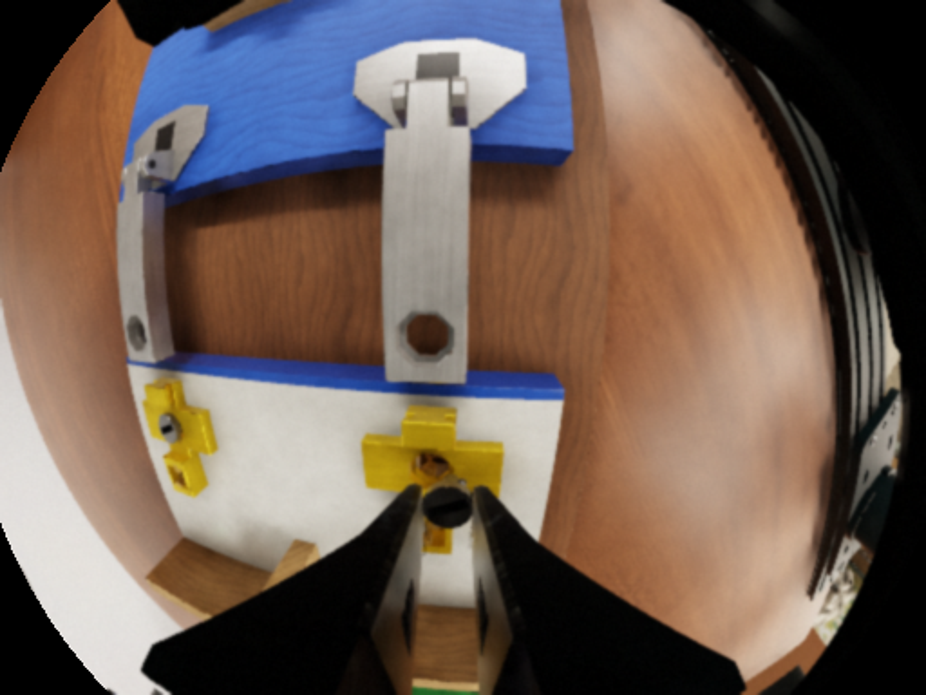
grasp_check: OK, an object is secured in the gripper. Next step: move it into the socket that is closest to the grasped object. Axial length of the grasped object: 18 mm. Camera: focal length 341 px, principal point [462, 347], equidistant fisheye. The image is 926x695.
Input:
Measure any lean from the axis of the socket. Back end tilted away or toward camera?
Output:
toward
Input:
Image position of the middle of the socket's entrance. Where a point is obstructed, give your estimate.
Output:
[430, 472]
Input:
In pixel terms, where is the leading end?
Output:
[451, 480]
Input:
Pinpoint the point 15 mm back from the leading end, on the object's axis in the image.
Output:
[448, 502]
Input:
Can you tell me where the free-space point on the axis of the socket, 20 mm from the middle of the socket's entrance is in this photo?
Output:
[421, 509]
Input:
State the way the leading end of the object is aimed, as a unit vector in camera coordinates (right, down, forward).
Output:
[0.03, -0.08, 1.00]
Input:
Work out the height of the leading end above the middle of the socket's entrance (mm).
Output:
3 mm
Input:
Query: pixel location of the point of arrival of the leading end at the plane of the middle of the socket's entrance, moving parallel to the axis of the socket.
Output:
[452, 474]
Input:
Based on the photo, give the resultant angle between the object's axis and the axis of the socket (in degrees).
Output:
9°
